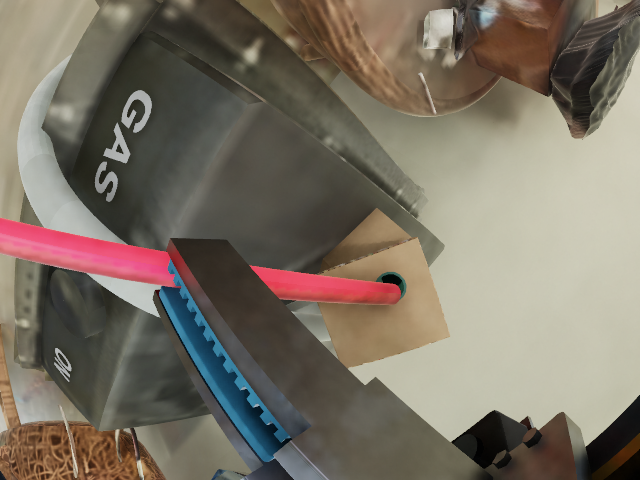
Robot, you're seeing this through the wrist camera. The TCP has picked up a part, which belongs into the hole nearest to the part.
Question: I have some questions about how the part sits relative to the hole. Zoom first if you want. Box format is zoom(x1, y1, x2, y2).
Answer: zoom(330, 220, 440, 330)
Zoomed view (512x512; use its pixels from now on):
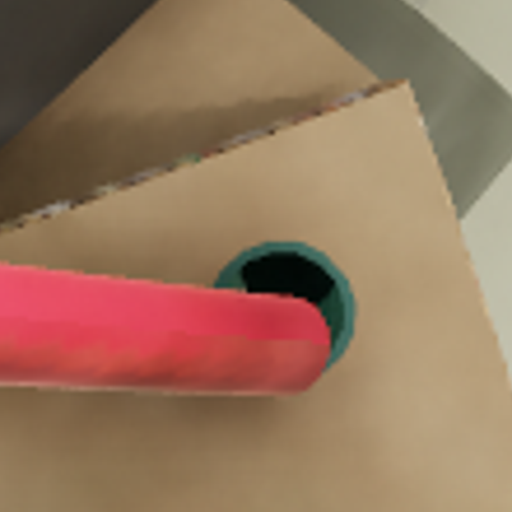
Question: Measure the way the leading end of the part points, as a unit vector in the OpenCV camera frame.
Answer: [0.74, 0.18, 0.65]
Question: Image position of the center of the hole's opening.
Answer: [282, 313]
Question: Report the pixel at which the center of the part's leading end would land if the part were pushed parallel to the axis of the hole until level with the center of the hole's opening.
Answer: [288, 339]
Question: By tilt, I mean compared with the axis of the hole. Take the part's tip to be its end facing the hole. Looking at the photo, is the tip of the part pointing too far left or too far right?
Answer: It's pointing too far right.
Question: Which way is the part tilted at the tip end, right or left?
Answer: Right
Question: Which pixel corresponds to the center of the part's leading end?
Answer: [287, 346]
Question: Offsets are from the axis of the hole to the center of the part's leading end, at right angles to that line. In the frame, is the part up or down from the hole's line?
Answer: It's down from the line in the frame.
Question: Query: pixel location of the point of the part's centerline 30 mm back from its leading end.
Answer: [86, 330]
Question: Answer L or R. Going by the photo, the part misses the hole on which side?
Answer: R
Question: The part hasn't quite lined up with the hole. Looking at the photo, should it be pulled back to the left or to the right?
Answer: It should be pulled back to the left.
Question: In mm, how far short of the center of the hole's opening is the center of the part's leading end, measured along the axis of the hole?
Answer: Hard to tell from nearly end-on: about 0 to 8 mm. A side view would settle it.
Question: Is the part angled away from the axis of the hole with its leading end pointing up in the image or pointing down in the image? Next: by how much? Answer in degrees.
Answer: down, 11°
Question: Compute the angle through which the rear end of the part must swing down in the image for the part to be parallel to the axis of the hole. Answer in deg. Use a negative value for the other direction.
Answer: 11
